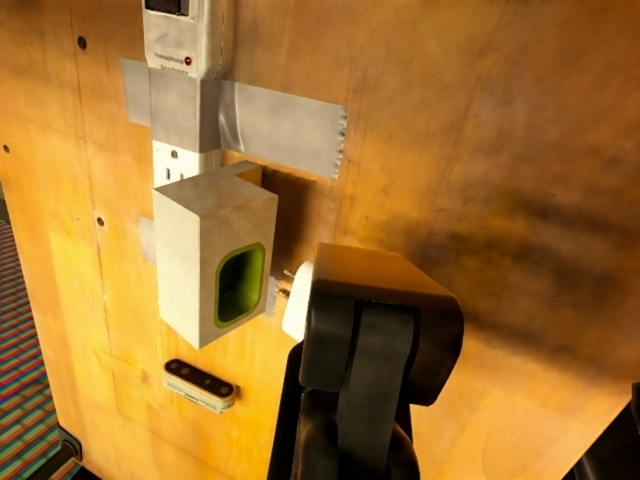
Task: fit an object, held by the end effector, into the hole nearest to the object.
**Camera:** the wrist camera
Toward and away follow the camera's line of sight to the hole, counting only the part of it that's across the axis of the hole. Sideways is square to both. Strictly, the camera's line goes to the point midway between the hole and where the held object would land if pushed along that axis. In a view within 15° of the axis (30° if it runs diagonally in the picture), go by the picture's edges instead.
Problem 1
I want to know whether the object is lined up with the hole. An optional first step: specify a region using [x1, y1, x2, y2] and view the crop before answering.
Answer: [150, 140, 360, 350]
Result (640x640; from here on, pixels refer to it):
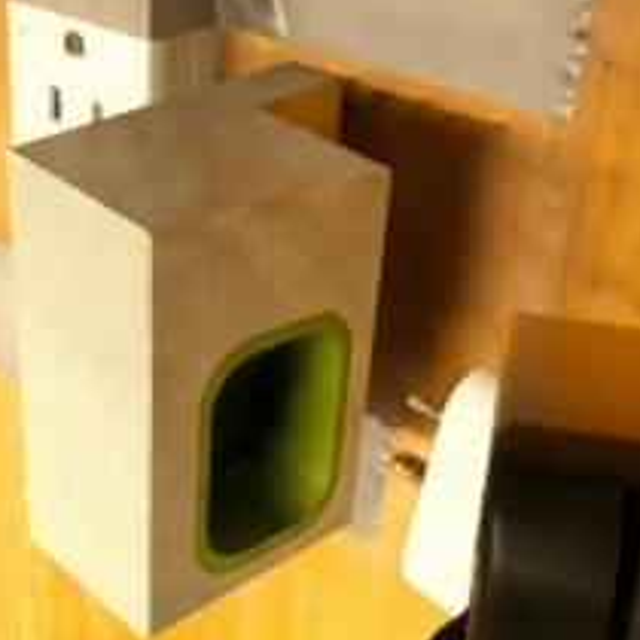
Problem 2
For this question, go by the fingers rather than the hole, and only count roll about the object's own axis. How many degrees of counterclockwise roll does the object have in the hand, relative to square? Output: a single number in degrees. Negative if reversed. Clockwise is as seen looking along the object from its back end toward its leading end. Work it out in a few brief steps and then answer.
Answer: Across its leading end, its midline runs from (395, 460) to (414, 390)
Square in the fingers, that would run from (400, 458) to (409, 392)
So it's rolled about 10° clockwise
=> -10
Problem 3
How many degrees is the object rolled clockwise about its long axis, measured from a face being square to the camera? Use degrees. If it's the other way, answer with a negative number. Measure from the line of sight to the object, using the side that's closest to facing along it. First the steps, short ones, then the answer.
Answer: Across its leading end, its midline runs from (395, 460) to (414, 390)
Square to the camera, that would run from (383, 460) to (426, 392)
So it's rolled about 30° counterclockwise
=> -30
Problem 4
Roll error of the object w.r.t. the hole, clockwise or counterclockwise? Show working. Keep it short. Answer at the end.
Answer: Across its leading end, its midline runs from (395, 460) to (414, 390)
Matched to the hole, that would run from (400, 458) to (409, 392)
So it's rolled about 11° clockwise
=> clockwise
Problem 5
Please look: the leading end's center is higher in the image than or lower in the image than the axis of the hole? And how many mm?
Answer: higher, 15.9 mm
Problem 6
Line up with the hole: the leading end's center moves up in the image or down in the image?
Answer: down
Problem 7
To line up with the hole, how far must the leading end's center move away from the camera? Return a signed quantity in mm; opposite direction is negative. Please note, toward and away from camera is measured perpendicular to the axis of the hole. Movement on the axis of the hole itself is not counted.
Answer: 9.9
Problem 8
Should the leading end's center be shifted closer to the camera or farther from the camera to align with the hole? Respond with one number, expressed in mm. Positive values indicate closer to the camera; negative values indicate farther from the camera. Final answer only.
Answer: -9.9
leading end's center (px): (405, 426)
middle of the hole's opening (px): (276, 445)
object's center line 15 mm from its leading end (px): (467, 465)
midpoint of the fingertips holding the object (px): (562, 498)
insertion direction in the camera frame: [-0.77, -0.39, 0.50]
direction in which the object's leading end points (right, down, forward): [-0.77, -0.39, 0.50]
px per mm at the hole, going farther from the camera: 3.1
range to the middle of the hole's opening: 21.8 cm
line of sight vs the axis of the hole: 53°
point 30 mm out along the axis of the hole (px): (385, 520)
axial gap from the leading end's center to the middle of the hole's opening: 28.5 mm
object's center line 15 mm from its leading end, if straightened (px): (468, 465)
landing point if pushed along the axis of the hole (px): (297, 359)
